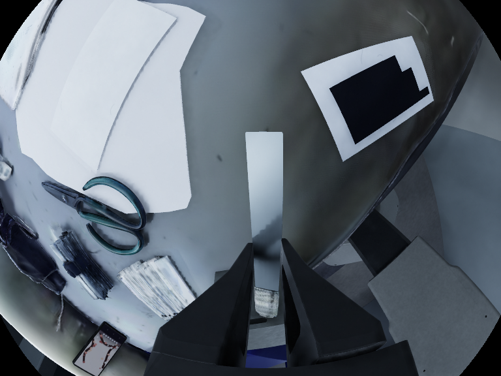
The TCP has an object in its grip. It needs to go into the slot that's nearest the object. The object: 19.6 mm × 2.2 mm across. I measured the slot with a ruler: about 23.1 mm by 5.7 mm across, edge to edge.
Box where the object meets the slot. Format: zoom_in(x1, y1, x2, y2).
zoom_in(220, 250, 320, 350)
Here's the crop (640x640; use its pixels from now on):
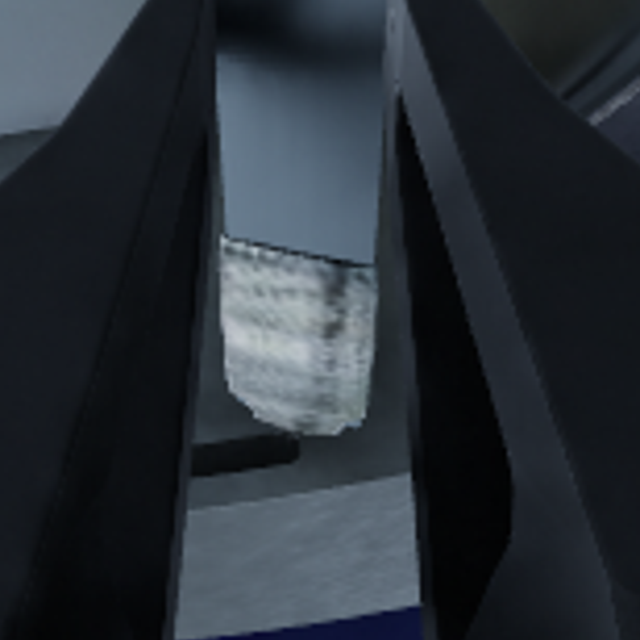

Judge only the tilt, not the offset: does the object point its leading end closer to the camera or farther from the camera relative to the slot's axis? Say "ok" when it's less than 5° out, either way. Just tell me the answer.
ok

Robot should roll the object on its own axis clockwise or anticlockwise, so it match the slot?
anticlockwise

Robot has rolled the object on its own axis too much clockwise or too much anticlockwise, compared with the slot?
clockwise

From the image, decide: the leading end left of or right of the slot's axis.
Right

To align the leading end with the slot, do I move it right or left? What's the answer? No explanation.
Left

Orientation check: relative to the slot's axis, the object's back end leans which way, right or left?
Right

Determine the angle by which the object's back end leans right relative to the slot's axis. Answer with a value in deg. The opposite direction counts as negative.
8.5
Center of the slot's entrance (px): (218, 458)
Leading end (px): (297, 425)
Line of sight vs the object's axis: 28.0°
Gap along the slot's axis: 3.1 mm
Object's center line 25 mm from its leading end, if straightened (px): (265, 335)
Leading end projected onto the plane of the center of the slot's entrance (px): (300, 435)
